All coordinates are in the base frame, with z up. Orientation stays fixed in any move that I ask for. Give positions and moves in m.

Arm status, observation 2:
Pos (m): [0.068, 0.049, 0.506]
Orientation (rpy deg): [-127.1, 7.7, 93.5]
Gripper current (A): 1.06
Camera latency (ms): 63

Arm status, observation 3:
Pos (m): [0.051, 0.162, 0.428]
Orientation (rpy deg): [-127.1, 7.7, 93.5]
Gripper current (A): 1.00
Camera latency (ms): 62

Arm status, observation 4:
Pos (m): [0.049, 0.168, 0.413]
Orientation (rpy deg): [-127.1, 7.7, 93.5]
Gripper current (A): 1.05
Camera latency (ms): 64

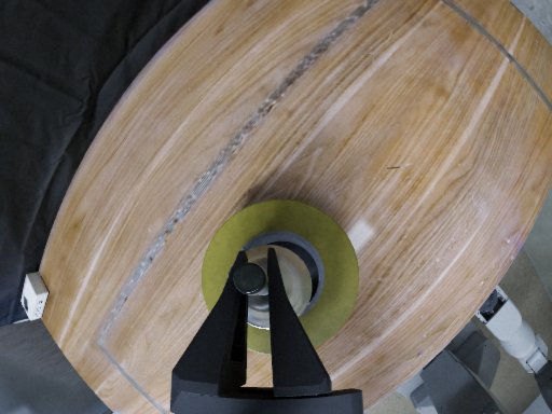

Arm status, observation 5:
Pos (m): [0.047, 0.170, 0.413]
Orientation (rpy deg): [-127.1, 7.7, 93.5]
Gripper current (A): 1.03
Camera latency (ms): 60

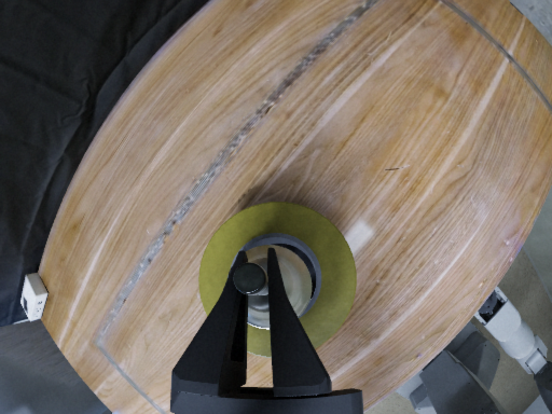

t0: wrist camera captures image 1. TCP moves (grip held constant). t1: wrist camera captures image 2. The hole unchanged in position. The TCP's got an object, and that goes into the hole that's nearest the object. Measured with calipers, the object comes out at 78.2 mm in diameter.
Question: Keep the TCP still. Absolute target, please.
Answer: [0.047, 0.170, 0.413]
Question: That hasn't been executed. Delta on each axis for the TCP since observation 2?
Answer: [-0.021, 0.121, -0.093]
